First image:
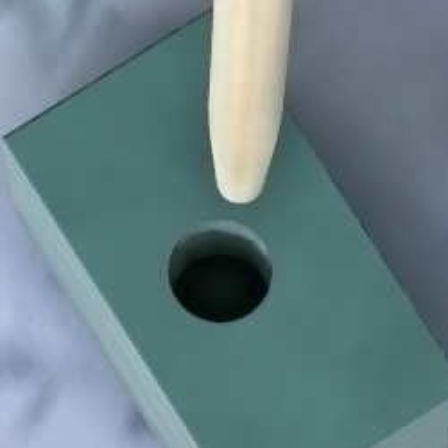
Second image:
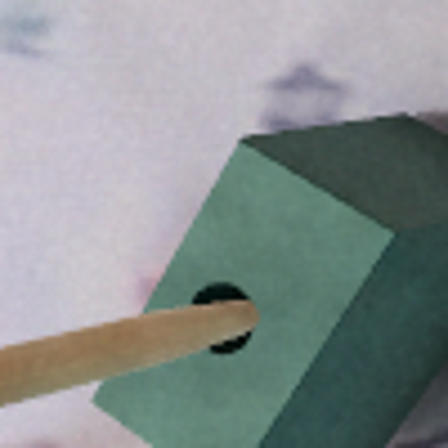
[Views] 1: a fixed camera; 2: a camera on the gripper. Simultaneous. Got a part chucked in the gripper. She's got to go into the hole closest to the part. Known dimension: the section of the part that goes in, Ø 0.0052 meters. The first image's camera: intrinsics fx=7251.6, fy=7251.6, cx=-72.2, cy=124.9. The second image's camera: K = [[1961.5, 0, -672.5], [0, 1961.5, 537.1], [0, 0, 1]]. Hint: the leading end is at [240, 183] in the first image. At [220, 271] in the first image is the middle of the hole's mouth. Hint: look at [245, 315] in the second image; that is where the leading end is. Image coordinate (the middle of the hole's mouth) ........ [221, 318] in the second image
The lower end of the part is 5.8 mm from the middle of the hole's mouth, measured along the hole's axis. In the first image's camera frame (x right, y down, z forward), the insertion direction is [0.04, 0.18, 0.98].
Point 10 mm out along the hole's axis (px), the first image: [219, 250]
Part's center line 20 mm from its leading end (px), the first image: [244, 119]
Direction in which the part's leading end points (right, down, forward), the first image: [0.02, 0.25, 0.97]
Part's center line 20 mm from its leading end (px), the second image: [157, 337]
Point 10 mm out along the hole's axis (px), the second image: [173, 330]
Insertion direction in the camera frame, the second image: [0.80, -0.19, 0.57]
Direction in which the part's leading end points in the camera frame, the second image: [0.75, -0.19, 0.63]
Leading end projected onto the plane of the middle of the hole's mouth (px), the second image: [273, 308]
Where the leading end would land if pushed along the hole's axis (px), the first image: [240, 195]

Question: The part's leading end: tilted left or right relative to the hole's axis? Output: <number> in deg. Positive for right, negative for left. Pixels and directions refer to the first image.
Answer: -1.0

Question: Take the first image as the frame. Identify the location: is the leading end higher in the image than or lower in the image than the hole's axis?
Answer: Higher

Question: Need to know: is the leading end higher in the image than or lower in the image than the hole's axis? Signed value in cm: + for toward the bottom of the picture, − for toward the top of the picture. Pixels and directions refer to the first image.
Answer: -0.6

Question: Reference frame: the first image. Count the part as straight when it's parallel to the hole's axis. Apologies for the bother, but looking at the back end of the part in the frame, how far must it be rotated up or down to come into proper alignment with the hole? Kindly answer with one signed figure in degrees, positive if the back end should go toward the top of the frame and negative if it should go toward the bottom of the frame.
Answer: -4.1°

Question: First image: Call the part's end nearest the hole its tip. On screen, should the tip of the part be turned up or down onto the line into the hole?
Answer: up
